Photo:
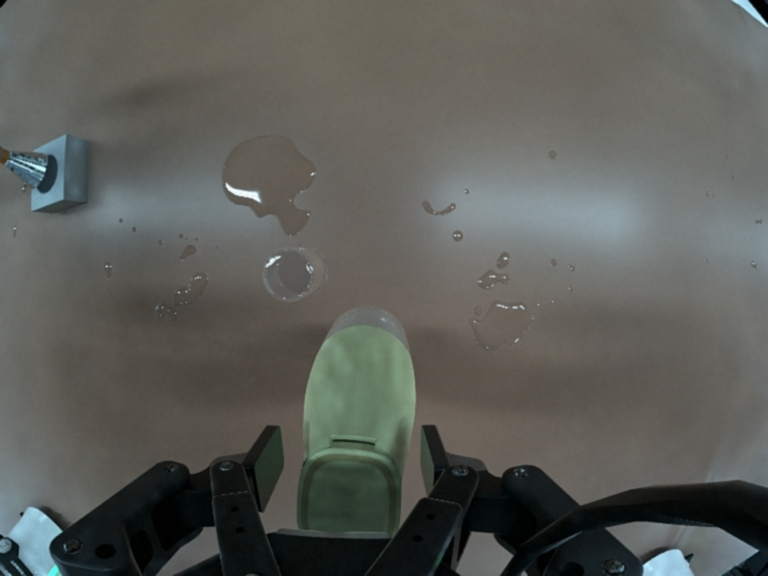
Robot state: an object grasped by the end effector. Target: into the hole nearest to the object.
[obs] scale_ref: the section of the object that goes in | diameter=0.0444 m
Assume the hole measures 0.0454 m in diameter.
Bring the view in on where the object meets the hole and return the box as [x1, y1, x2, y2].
[0, 110, 100, 210]
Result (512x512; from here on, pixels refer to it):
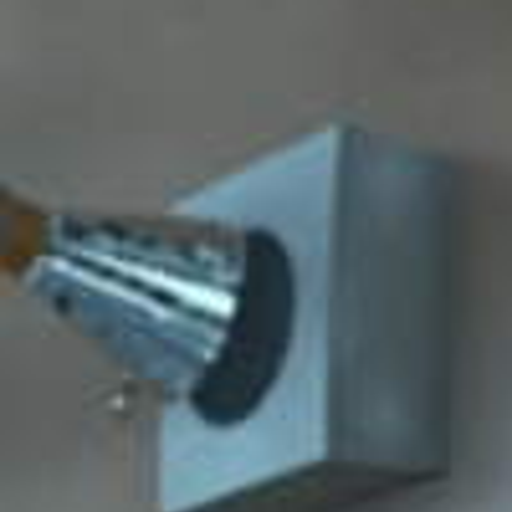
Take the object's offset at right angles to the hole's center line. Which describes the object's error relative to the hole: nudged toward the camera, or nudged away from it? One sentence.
It's nudged away from the camera.
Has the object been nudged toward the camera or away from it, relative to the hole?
Away from it
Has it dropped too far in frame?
No
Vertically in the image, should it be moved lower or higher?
Lower
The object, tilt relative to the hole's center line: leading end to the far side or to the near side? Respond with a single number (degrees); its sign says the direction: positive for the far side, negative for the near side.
-10
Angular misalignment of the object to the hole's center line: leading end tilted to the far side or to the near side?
Near side
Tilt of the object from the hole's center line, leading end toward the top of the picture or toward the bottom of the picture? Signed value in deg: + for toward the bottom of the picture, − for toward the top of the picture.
9
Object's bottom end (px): (195, 311)
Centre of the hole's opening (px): (237, 328)
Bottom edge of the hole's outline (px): (216, 427)
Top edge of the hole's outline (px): (261, 230)
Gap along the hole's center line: 6.2 mm
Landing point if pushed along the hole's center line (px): (213, 315)
